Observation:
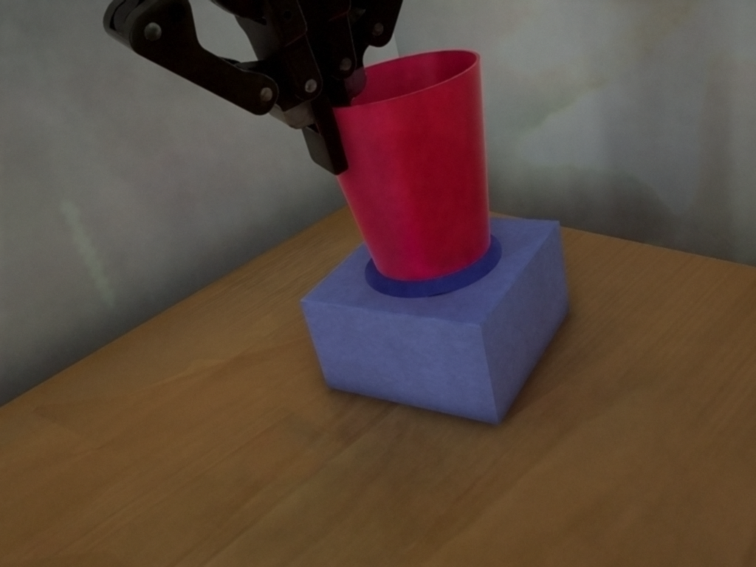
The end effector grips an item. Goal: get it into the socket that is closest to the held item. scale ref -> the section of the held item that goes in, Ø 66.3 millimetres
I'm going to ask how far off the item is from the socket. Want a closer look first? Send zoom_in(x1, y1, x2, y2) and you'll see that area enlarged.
zoom_in(240, 40, 570, 370)
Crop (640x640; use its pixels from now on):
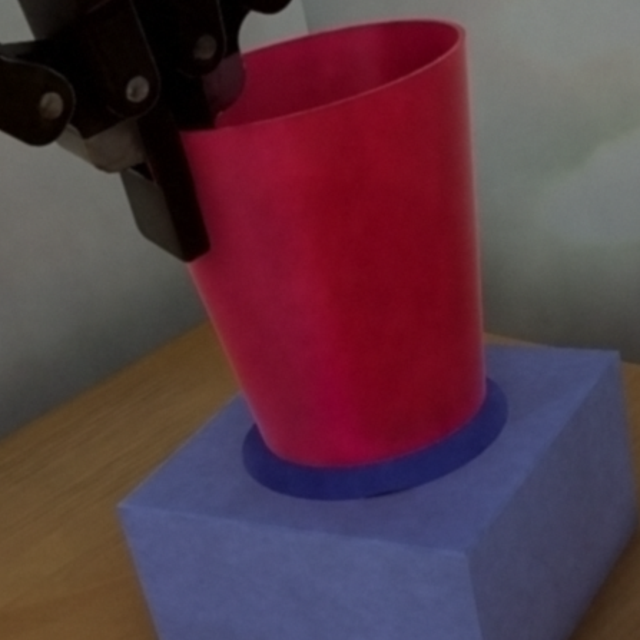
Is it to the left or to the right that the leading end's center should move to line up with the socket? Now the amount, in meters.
0.0009 m left
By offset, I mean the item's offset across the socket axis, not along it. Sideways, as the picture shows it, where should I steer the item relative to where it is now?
Further left
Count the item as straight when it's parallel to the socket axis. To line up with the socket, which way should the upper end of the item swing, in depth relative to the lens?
Toward the lens
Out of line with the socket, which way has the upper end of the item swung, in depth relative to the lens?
Away from the lens
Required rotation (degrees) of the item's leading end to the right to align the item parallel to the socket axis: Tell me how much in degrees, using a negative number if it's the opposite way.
-1
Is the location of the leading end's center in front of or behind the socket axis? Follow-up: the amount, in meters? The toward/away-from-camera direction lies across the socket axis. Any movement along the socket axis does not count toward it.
0.0008 m behind
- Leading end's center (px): (373, 410)
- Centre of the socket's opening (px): (372, 426)
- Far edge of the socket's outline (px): (360, 368)
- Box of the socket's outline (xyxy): [241, 362, 508, 500]
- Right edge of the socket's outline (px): (506, 397)
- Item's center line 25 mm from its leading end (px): (351, 318)
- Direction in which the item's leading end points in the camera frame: [0.24, 0.86, 0.45]
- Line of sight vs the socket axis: 62°
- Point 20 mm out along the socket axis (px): (357, 355)
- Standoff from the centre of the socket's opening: 0.0040 m
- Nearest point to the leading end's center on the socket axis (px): (369, 412)
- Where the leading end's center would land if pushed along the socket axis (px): (376, 424)
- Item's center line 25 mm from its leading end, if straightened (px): (354, 319)
